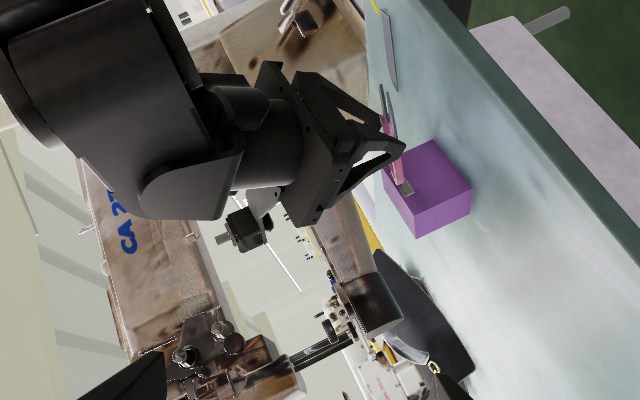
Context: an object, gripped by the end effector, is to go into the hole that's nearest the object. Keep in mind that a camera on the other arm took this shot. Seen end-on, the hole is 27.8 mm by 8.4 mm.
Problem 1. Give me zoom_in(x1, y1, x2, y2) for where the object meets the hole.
zoom_in(340, 80, 490, 230)
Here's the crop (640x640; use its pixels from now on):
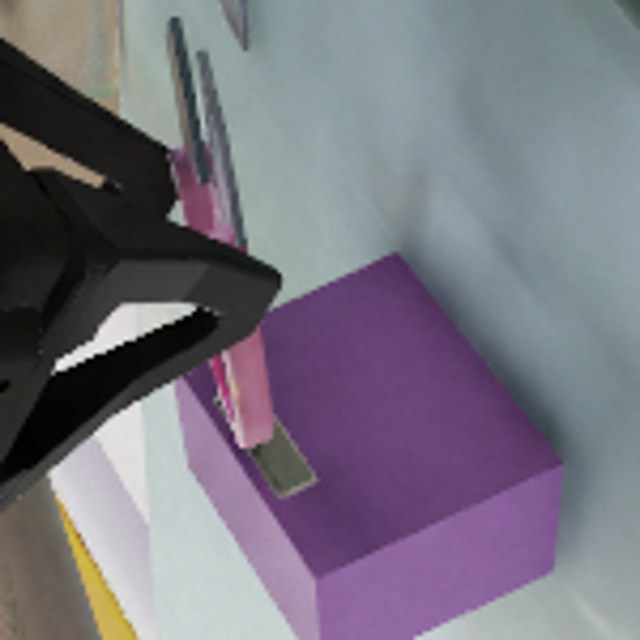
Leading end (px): (246, 417)
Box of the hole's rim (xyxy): [216, 384, 315, 494]
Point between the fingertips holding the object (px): (218, 246)
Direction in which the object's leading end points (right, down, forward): [0.23, 0.56, 0.80]
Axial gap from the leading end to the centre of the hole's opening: 10.4 mm
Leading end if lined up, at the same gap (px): (261, 409)
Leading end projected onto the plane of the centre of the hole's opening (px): (249, 447)
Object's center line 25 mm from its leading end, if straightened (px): (236, 342)
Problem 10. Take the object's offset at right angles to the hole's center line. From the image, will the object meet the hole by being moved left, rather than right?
No
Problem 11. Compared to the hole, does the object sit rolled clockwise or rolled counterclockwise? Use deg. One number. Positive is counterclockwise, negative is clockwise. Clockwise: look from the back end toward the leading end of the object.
-10
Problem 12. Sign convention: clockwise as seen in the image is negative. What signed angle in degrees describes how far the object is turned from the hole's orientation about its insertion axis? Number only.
-10
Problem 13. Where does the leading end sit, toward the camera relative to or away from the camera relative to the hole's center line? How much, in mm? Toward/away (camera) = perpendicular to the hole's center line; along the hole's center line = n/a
1.7 mm toward
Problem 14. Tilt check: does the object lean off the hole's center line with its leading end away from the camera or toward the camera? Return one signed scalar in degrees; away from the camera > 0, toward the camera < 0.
-1
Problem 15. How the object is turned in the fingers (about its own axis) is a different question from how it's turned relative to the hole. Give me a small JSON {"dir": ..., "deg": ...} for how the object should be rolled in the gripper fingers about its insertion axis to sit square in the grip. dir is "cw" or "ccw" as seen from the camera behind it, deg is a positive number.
{"dir": "ccw", "deg": 15}
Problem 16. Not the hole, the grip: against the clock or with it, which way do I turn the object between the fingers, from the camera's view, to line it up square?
against
